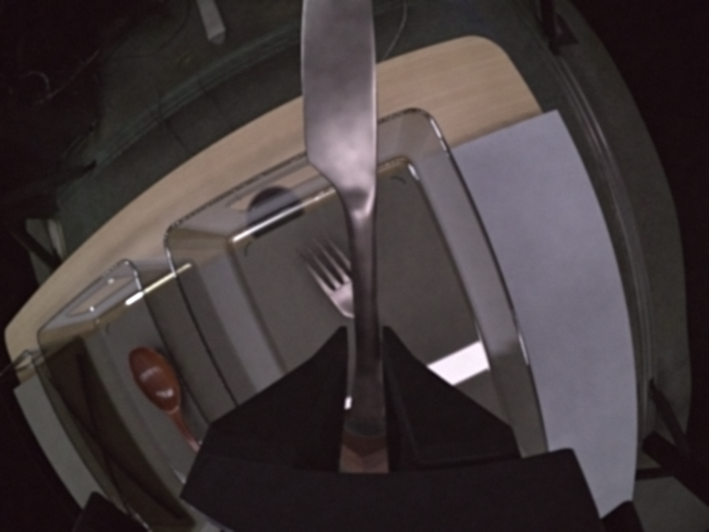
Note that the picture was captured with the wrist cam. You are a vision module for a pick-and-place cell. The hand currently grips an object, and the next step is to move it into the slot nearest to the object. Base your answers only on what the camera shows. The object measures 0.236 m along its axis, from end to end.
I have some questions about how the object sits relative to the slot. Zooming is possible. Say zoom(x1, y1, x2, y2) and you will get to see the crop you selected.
zoom(300, 350, 410, 460)
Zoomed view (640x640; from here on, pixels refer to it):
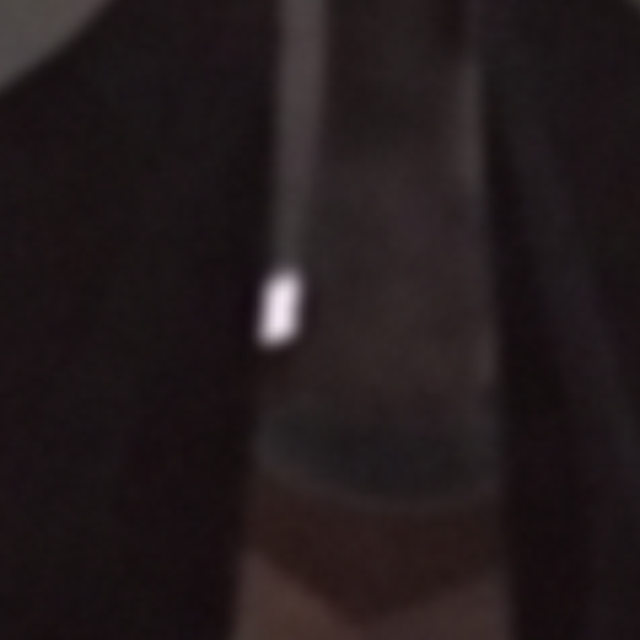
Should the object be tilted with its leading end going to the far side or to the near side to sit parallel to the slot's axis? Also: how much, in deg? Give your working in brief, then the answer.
If it were straight, the object would be seen about 26° from end-on
It's seen about 31° from end-on
Its tail end leans 31 - 26 = 5° to the far side, so its leading end points to the near side
=> 5 degrees to the far side
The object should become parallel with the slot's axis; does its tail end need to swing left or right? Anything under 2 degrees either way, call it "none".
none
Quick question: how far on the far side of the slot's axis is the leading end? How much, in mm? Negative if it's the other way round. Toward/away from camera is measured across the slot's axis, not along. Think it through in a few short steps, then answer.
Leading end at (388, 422), slot at (385, 450)
Gap along the axis ≈ 0.0 mm
Pushed straight in, it lands at (388, 422)
Its miss has a component of 27.1 px to the far side
Scale that way ≈ 9.49 px/mm
Offset = 27.1 / 9.49 = 2.9 mm
=> 2.9
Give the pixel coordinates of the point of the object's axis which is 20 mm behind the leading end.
(383, 305)
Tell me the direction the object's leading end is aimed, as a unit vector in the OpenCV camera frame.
[0.05, 0.86, 0.51]
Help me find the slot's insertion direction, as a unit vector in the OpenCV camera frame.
[0.07, 0.81, 0.59]
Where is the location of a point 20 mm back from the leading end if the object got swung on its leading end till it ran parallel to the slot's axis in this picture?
(379, 322)
